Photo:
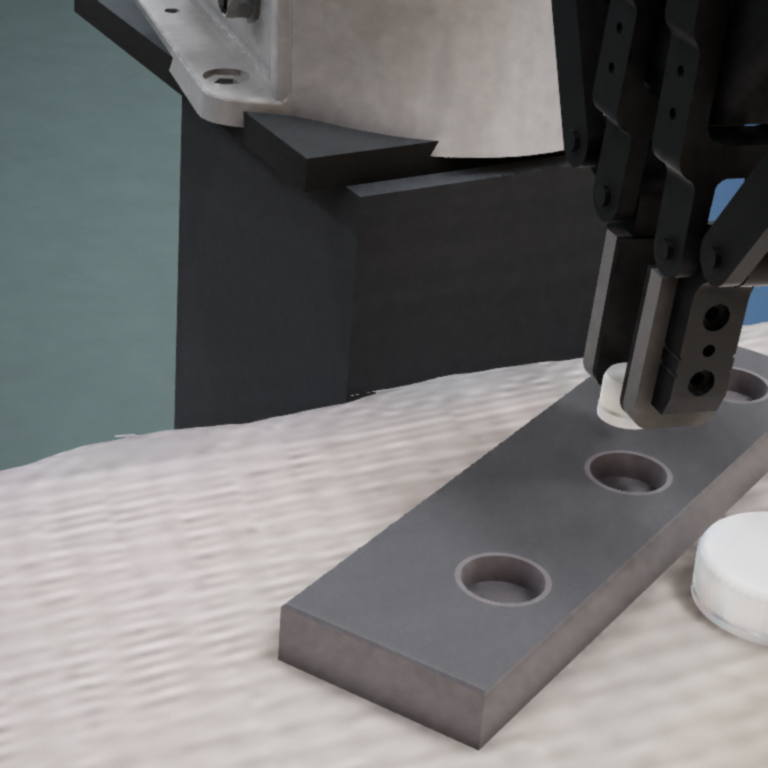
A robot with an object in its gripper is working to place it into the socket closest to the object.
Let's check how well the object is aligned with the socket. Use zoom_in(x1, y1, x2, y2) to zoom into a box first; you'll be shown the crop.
zoom_in(560, 390, 720, 550)
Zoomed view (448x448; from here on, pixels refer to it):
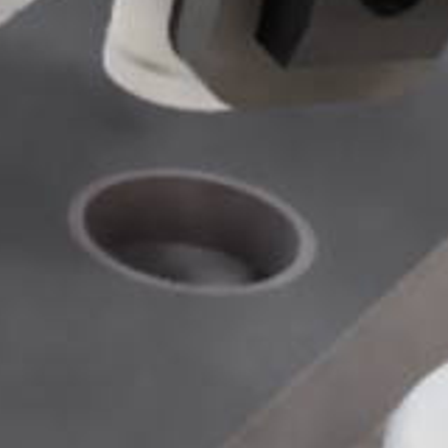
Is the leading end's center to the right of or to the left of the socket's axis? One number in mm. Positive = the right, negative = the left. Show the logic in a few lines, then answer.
Leading end at (188, 68), socket at (191, 230)
Gap along the axis ≈ 15.9 mm
Pushed straight in, it lands at (164, 236)
Its miss has a component of 26.2 px to the left
Scale that way ≈ 12.1 px/mm
Offset = 26.2 / 12.1 = 2.2 mm
=> -2.2
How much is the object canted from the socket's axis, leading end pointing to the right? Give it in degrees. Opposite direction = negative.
1
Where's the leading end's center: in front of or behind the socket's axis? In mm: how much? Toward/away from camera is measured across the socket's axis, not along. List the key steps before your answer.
Leading end at (188, 68), socket at (191, 230)
Gap along the axis ≈ 15.9 mm
Pushed straight in, it lands at (164, 236)
Its miss has a component of 10.4 px toward the viewer
Scale that way ≈ 5.85 px/mm
Offset = 10.4 / 5.85 = 1.8 mm
=> in front, 1.8 mm
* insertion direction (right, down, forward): [-0.07, 0.89, 0.46]
